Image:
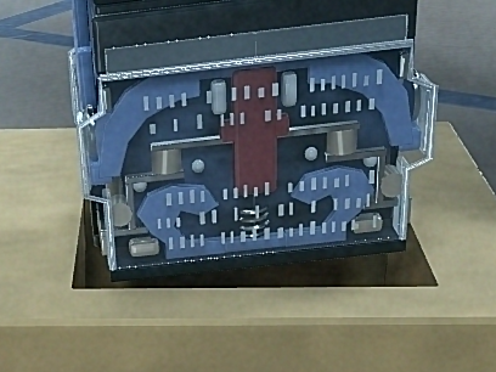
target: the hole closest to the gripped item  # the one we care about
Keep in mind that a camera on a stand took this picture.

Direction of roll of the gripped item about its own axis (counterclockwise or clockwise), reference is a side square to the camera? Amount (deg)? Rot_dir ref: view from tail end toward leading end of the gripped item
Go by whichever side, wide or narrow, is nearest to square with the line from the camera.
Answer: 7.3 degrees counterclockwise

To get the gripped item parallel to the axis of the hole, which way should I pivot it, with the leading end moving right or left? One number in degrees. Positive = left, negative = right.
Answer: 3.7

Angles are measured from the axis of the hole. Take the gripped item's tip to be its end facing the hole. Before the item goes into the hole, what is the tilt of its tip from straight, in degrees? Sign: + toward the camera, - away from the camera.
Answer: -2.3°

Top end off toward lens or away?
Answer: toward

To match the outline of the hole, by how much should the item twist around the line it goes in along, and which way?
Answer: Clockwise, 4.8°.

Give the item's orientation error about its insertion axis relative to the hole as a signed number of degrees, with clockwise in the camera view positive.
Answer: -4.8°

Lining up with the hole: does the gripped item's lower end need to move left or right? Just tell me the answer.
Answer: right

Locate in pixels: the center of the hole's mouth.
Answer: [245, 235]

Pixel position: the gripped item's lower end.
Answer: [239, 219]

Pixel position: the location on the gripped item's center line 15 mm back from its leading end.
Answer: [237, 87]

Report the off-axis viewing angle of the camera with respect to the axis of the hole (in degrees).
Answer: 69.9

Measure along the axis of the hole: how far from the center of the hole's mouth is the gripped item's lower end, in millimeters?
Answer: 2.0 mm

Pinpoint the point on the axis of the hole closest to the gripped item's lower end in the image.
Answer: [245, 219]

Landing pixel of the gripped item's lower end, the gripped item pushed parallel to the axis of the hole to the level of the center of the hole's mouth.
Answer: [238, 236]
